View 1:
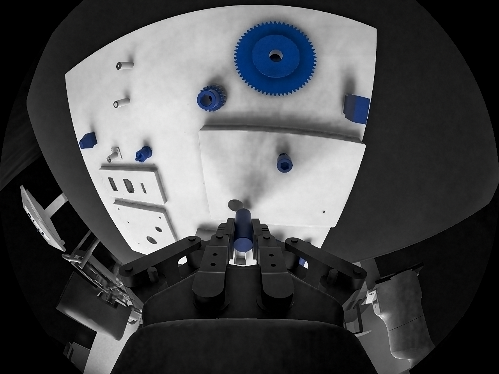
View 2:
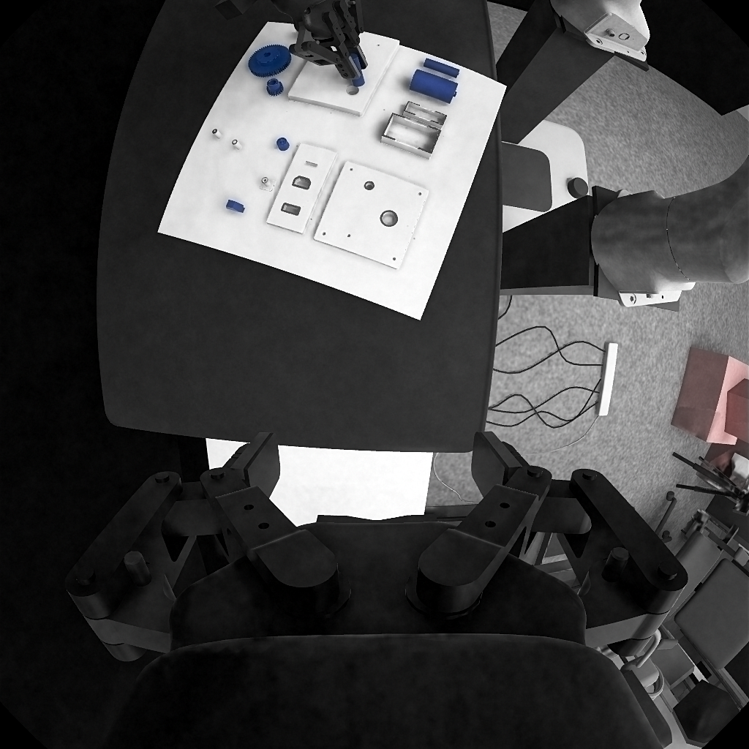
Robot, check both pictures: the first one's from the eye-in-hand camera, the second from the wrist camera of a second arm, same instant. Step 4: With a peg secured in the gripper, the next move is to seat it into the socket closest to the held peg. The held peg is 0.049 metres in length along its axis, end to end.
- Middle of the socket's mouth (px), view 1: [235, 205]
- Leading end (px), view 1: [243, 215]
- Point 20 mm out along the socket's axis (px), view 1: [232, 218]
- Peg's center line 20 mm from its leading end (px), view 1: [243, 225]
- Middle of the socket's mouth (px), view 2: [352, 90]
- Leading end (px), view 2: [358, 83]
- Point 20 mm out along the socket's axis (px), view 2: [351, 82]
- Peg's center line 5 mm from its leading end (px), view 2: [358, 80]
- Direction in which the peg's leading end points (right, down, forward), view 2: [0.16, 0.00, 0.99]
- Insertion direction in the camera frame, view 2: [-0.02, -0.21, 0.98]
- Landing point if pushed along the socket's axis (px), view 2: [358, 86]
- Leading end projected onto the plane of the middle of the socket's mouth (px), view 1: [244, 210]

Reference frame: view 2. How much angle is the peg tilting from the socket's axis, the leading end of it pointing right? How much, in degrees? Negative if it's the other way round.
10.0

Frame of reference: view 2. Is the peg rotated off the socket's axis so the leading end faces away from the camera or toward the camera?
Toward

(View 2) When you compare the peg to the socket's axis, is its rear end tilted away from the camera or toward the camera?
Away

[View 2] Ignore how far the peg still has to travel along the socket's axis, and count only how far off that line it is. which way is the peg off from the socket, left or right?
right

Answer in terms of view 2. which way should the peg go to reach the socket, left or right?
left

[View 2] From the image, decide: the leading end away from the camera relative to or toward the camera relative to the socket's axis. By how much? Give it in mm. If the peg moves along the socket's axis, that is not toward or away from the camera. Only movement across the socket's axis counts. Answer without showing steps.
6.3 mm away

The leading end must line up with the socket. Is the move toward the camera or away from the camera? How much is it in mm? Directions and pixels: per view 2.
6.3 mm toward

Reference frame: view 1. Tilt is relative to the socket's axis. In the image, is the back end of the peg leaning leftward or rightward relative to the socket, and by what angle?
Rightward, 4.7°

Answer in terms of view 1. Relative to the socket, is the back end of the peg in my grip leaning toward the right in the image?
Yes
